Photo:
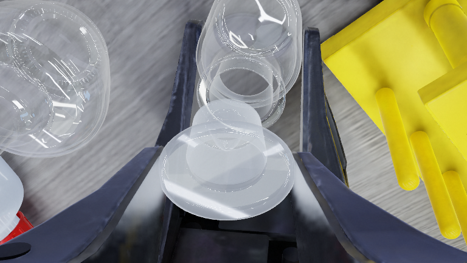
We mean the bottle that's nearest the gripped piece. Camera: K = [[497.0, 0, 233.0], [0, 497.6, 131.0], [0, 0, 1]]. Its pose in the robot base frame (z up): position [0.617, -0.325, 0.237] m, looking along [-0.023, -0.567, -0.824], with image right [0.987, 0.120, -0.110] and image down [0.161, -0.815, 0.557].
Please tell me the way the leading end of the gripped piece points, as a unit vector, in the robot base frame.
[-0.13, 0.13, -0.98]
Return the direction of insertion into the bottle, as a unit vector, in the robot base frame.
[0.00, 0.00, -1.00]
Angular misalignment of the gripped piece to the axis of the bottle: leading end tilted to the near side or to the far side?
Near side
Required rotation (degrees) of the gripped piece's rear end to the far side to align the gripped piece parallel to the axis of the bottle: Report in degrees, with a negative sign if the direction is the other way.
-7
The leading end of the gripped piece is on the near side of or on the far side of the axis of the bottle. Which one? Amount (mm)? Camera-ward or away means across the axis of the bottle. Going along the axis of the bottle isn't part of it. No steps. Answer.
7.0 mm to the near side
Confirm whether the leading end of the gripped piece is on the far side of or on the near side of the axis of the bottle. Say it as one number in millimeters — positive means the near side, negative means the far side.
7.0
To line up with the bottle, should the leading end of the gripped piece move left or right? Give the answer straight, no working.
Right
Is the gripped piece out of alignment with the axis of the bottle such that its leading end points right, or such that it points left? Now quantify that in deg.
8 degrees left
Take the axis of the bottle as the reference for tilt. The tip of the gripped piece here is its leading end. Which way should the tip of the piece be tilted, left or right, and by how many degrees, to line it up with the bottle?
Right, 8 degrees
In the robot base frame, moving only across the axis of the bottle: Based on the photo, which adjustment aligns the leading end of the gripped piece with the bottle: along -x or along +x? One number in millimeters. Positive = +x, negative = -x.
2.2
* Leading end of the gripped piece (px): [226, 125]
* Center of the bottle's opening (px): [240, 98]
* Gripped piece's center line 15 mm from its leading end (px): [226, 160]
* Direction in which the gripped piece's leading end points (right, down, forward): [-0.01, -0.68, 0.74]
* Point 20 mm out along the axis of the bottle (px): [234, 128]
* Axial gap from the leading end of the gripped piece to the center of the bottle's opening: 29.6 mm
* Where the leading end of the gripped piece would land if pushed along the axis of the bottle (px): [236, 80]
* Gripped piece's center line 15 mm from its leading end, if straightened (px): [220, 154]
